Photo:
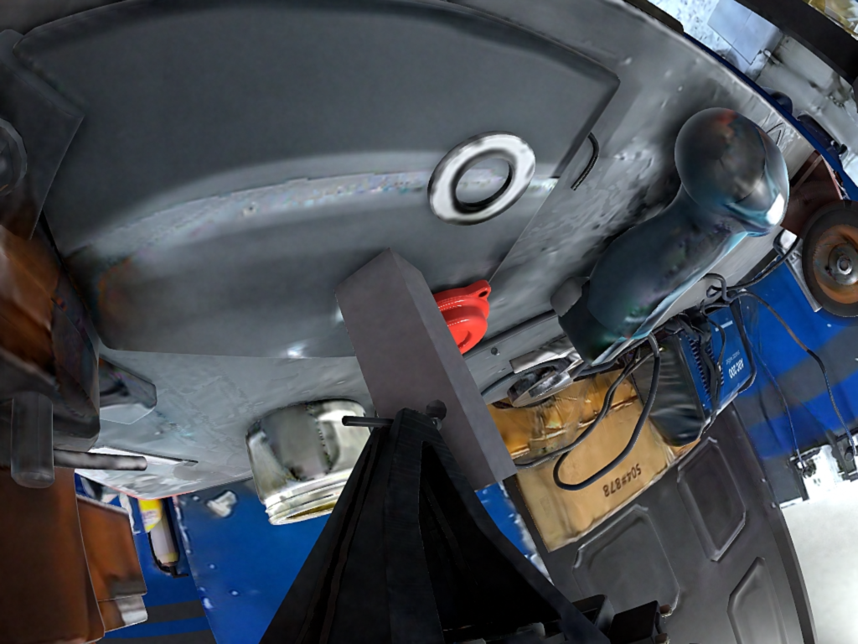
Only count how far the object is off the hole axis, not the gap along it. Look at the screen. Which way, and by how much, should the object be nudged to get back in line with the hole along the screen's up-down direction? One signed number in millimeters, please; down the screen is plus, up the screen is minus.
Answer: -4.2 mm
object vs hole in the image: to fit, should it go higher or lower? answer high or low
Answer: high
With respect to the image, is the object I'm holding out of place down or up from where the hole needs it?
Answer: down
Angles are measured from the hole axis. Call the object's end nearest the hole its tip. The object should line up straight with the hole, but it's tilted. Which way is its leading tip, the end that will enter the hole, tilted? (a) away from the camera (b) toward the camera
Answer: b
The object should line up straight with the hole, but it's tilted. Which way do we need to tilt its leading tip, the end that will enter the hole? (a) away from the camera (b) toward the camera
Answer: a
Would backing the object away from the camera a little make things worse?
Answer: No
